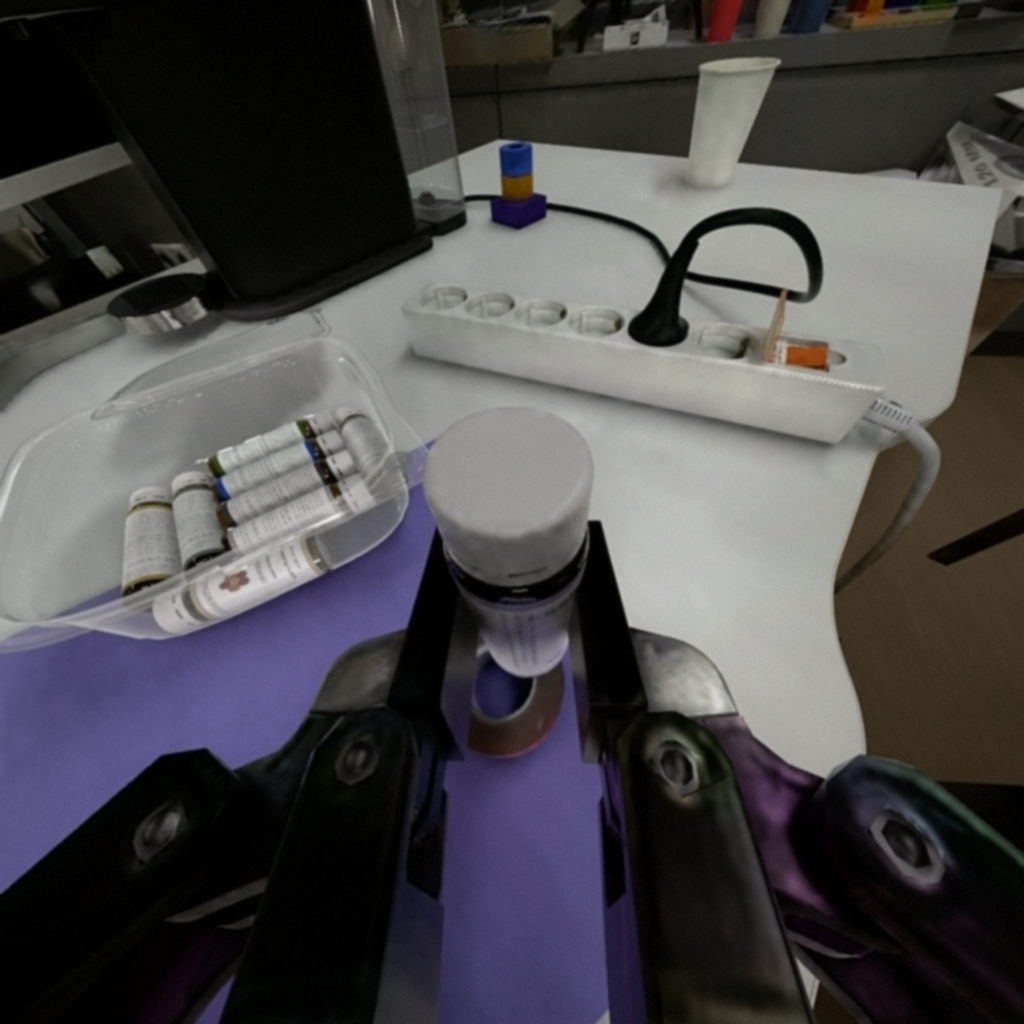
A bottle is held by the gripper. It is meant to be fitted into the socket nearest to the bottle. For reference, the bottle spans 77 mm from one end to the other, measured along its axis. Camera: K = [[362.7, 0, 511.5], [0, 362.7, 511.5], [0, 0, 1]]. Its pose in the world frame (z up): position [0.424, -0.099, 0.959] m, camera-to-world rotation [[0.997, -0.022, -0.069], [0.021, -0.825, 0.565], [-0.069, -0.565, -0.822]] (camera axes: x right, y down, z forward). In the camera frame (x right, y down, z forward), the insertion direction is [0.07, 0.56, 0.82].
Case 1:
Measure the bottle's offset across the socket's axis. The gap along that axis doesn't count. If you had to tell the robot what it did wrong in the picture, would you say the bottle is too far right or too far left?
I'd say it's too far right.
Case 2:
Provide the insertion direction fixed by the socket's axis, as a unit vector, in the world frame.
[0.00, 0.00, -1.00]
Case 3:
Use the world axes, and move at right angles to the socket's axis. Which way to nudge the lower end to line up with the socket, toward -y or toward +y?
-y
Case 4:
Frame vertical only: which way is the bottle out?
Toward the top
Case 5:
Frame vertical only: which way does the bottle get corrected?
Toward the bottom
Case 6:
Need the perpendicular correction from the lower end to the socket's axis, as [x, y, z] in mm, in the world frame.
[-12.6, -3.9, 0.0]
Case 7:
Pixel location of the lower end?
[527, 636]
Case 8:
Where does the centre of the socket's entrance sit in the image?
[499, 678]
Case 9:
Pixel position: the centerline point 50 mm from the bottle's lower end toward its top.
[518, 560]
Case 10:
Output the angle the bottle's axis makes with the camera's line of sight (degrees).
15°
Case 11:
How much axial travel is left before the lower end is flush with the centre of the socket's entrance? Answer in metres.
Can't tell exactly from nearly end-on: roughly 0.0340 to 0.0500 m. A side view would help.
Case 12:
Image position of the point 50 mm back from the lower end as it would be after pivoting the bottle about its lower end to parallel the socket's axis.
[518, 559]
